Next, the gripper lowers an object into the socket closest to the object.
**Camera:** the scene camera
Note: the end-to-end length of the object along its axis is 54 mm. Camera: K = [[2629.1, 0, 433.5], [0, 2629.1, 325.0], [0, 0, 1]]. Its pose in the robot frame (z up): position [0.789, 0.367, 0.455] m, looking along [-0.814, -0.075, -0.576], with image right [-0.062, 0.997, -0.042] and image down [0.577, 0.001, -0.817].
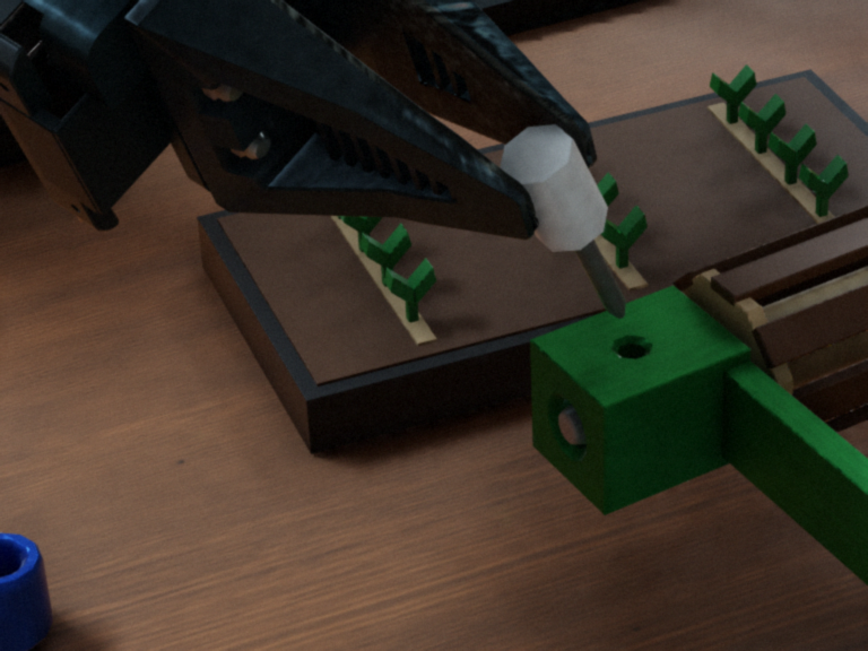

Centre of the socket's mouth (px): [631, 347]
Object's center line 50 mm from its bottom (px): [542, 166]
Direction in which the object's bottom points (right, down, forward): [0.35, 0.56, 0.75]
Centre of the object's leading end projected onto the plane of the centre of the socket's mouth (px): [621, 341]

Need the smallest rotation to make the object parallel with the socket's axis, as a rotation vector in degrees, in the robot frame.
[-17, -18, 0]

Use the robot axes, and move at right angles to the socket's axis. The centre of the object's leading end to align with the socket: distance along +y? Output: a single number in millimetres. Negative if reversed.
+2

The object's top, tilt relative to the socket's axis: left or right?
Left

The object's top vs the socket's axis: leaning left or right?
Left

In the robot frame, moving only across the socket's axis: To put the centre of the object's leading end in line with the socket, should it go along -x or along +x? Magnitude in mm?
+x, 2 mm

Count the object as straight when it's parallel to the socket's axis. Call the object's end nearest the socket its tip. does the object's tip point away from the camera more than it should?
yes

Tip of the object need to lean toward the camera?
Yes

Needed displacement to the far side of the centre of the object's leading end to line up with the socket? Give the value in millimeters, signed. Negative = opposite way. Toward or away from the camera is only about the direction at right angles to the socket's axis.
-2
